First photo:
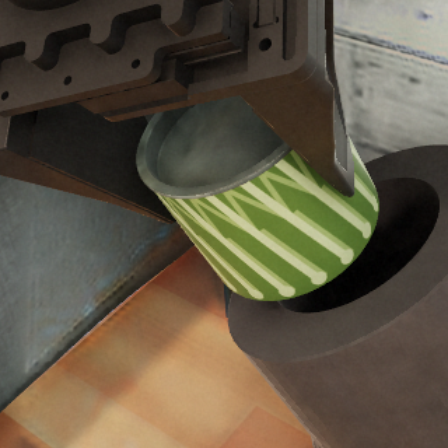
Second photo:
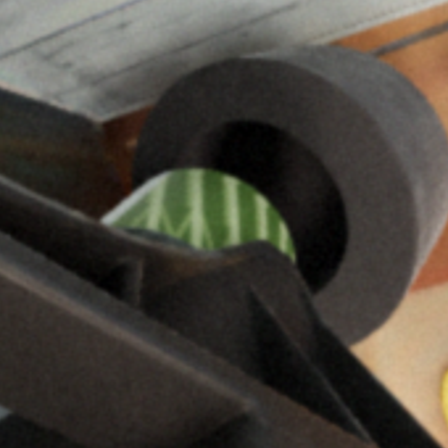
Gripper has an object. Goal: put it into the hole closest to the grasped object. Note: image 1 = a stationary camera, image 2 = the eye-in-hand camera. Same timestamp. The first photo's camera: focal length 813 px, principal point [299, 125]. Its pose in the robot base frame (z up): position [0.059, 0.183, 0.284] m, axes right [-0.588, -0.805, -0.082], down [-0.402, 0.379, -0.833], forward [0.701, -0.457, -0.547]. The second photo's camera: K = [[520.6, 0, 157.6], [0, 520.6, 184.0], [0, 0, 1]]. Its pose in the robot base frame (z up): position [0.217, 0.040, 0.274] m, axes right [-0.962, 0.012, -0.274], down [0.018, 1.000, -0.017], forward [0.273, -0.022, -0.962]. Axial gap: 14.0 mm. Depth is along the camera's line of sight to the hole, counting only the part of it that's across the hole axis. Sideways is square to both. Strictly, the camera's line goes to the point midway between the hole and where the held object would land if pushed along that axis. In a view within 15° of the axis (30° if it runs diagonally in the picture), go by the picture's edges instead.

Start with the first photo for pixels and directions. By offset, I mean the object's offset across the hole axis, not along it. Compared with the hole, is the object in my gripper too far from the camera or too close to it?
It's too far from the camera.
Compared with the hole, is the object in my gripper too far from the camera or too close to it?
It's too far from the camera.
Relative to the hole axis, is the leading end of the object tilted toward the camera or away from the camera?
away
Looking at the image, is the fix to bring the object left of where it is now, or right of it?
The fix is to bring it right.
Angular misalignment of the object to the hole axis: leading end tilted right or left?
left
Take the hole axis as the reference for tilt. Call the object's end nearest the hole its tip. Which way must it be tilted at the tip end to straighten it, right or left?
right
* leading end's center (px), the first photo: [295, 226]
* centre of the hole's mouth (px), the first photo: [353, 240]
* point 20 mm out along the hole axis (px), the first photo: [324, 199]
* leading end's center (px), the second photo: [201, 255]
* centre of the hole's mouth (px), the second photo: [249, 216]
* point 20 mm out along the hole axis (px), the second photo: [220, 236]
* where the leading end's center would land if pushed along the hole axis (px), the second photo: [221, 241]
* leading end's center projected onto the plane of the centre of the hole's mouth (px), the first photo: [315, 253]
